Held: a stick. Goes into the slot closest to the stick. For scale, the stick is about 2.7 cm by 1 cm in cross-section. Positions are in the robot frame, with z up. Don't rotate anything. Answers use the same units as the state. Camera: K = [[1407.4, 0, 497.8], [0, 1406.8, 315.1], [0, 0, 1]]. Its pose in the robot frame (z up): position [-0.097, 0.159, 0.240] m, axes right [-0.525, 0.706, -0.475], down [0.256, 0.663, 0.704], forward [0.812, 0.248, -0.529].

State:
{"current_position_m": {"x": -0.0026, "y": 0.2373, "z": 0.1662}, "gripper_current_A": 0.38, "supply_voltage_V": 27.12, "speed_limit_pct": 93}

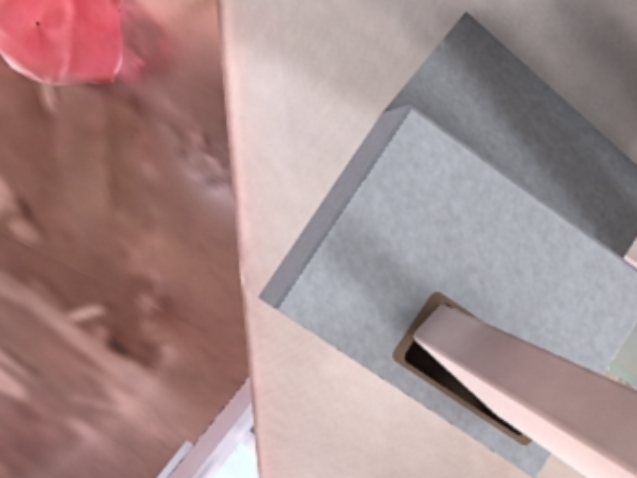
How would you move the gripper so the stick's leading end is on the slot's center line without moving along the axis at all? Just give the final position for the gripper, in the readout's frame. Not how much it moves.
{"x": -0.0027, "y": 0.2407, "z": 0.1661}
